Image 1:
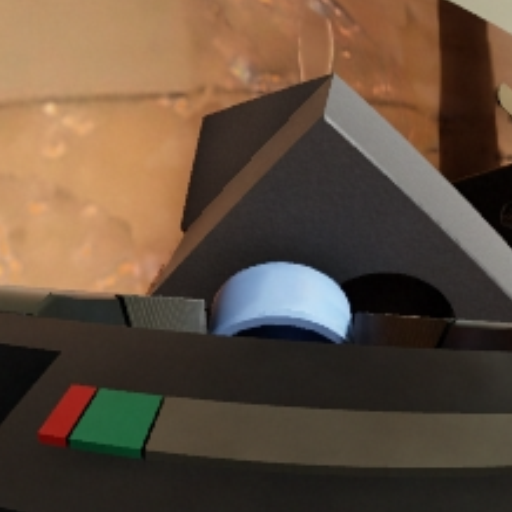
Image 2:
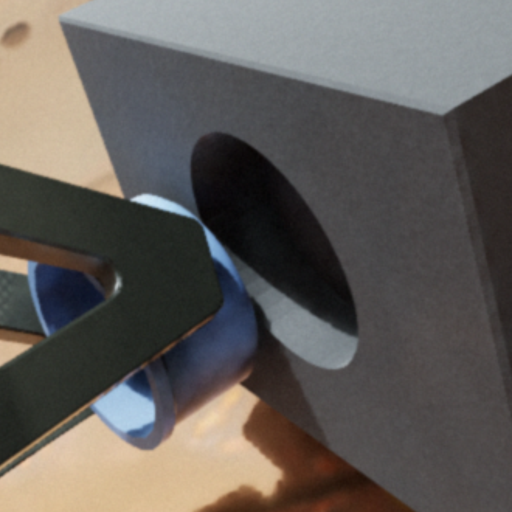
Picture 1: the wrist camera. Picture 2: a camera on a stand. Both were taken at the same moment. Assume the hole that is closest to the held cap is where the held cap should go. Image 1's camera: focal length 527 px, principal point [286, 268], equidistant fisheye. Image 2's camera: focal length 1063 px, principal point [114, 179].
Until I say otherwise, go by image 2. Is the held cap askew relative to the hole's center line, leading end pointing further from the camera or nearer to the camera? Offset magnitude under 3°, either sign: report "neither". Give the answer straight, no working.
further

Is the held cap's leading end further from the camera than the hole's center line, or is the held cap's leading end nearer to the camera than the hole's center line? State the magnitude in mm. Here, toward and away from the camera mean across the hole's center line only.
further, 25.0 mm
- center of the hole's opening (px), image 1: [383, 333]
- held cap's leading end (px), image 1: [280, 314]
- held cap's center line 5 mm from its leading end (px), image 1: [280, 328]
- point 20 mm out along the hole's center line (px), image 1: [383, 394]
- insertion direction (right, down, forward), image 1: [0.14, -0.57, 0.81]
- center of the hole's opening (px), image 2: [267, 251]
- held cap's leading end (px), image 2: [195, 283]
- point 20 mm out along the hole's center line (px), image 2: [143, 325]
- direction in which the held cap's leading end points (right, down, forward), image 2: [0.80, -0.42, 0.42]
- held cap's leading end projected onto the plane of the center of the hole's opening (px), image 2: [208, 276]
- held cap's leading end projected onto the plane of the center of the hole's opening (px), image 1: [282, 307]
